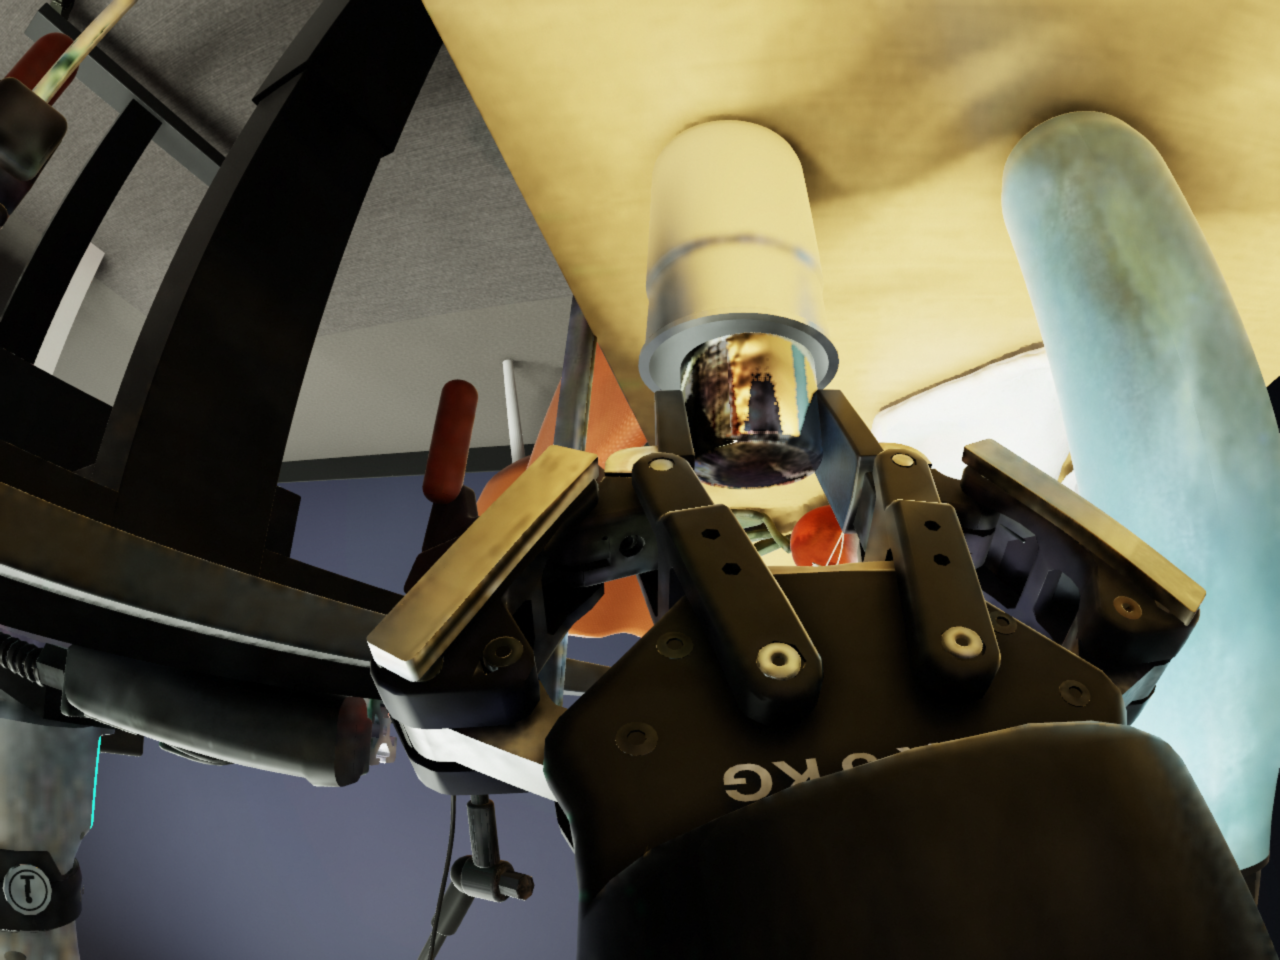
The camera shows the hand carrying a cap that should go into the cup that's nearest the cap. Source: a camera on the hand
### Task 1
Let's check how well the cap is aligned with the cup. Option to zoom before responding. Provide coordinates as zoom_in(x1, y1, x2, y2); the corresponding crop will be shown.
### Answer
zoom_in(610, 180, 950, 520)
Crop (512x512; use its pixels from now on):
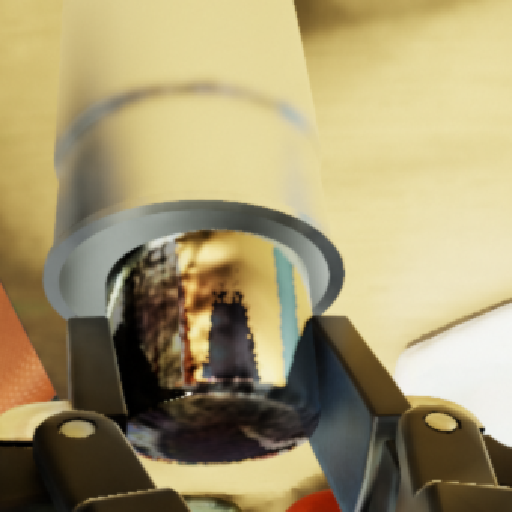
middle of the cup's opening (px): (193, 281)
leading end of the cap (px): (206, 281)
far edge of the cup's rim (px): (197, 342)
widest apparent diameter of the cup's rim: 268 px
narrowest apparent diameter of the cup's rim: 136 px
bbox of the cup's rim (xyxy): [59, 205, 326, 341]
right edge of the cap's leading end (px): (307, 277)
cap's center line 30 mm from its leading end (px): (214, 432)
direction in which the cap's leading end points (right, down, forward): [0.02, -0.94, 0.34]
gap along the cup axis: 0.0027 m
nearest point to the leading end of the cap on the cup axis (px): (194, 294)
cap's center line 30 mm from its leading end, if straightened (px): (212, 432)
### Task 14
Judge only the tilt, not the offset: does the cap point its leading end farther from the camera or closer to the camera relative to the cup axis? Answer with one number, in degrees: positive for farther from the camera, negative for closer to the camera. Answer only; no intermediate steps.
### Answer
0
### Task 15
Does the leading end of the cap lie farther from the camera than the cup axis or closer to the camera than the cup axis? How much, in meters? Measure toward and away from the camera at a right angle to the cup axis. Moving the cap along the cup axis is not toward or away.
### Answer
closer, 0.0048 m
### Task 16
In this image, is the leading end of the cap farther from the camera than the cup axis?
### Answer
no
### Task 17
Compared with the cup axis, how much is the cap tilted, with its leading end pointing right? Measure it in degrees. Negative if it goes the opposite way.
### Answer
-1
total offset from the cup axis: 0.0054 m
